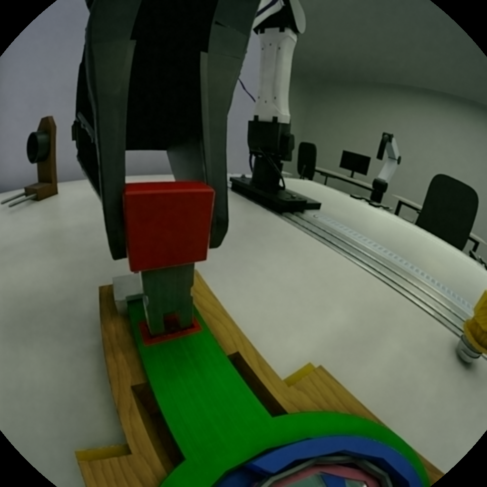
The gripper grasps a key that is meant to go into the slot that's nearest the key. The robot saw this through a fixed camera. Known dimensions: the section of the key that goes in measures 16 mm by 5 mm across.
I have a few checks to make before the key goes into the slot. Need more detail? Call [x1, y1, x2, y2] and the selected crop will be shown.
[30, 130, 280, 380]
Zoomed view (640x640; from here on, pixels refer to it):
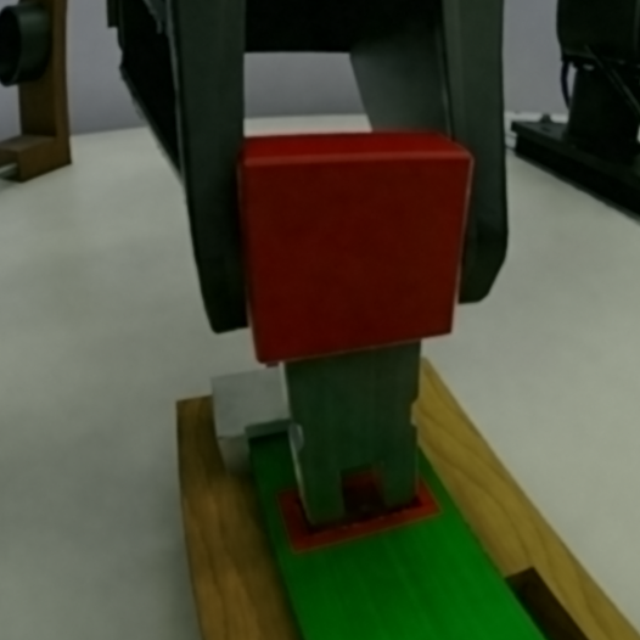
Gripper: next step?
Shift the key 2.3 mm away from the camera. Then slide it straight in.
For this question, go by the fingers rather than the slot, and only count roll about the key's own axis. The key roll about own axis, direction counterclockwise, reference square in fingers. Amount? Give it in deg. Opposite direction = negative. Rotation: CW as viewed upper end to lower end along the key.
1
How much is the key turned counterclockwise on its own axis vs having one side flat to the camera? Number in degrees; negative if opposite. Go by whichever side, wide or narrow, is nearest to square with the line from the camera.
14
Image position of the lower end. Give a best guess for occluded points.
[360, 512]
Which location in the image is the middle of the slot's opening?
[357, 504]
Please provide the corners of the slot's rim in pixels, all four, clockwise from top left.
[296, 501], [403, 475], [419, 504], [307, 534]
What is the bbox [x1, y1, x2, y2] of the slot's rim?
[296, 475, 419, 534]
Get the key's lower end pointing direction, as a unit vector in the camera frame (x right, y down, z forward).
[-0.17, 0.88, 0.44]
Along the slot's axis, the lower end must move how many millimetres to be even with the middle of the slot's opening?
0.8 mm
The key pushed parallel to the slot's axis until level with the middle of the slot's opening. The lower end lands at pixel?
[360, 515]
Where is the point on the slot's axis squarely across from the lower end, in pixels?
[356, 500]
